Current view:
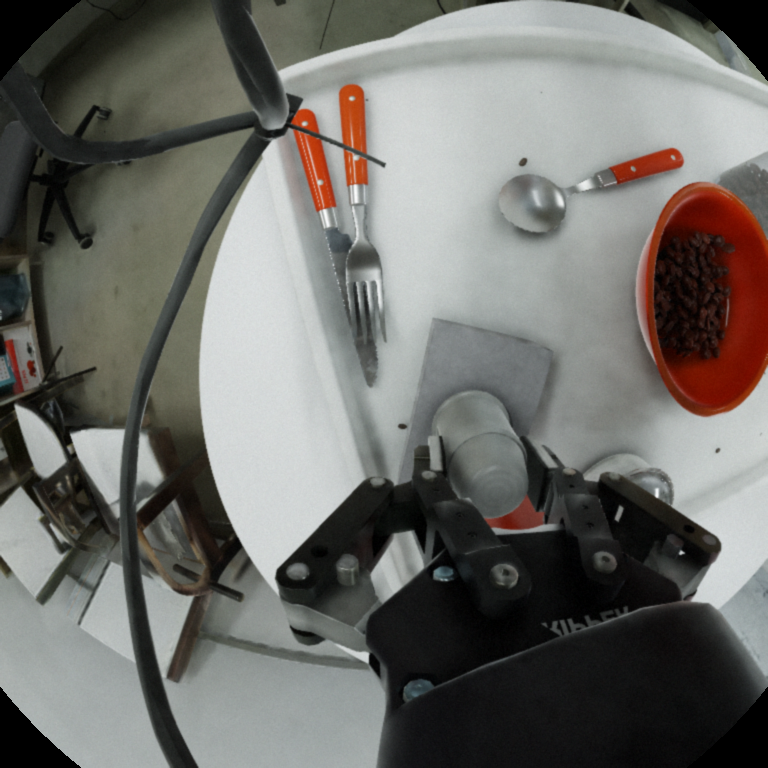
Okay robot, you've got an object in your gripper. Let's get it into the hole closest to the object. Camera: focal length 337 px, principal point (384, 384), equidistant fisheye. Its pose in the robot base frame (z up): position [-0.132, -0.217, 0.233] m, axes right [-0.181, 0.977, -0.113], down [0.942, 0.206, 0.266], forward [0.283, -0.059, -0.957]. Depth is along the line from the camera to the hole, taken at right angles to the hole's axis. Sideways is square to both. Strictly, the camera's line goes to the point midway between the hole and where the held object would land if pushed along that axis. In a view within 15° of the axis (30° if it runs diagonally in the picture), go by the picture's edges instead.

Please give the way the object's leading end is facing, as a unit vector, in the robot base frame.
[0.02, -0.02, -1.00]

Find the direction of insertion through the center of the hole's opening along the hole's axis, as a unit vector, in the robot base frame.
[0.00, 0.00, -1.00]

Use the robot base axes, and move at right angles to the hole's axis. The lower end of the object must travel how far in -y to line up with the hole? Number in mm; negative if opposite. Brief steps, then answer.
Move right ≈ 1.2 mm, along [-0.54, 0.84, 0.00]
Move away from the camera ≈ 4.4 mm, along [0.84, 0.54, 0.00]
y: 1.2 × 0.84 + 4.4 × 0.54 = 3.4 mm
Answer: -3.4

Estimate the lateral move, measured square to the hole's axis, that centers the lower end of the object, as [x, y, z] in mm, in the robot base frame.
[3.1, 3.4, 0.0]

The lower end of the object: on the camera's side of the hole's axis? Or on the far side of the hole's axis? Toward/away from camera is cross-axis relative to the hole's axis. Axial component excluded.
Camera's side

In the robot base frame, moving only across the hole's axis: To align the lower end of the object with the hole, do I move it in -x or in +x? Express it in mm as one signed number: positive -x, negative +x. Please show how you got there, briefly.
Move right ≈ 1.2 mm, along [-0.54, 0.84, 0.00]
Move away from the camera ≈ 4.4 mm, along [0.84, 0.54, 0.00]
x: 1.2 × -0.54 + 4.4 × 0.84 = 3.0 mm
Answer: -3.0

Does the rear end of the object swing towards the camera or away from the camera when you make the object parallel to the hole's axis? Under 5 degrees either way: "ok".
ok

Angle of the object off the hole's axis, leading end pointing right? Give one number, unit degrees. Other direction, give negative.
-2
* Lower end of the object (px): (470, 427)
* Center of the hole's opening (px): (474, 431)
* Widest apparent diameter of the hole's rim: 79 px
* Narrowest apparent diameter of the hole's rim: 71 px
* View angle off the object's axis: 24 degrees
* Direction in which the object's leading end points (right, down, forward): [0.09, -0.25, 0.96]
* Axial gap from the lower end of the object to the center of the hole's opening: 3.2 mm
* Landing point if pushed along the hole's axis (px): (470, 425)
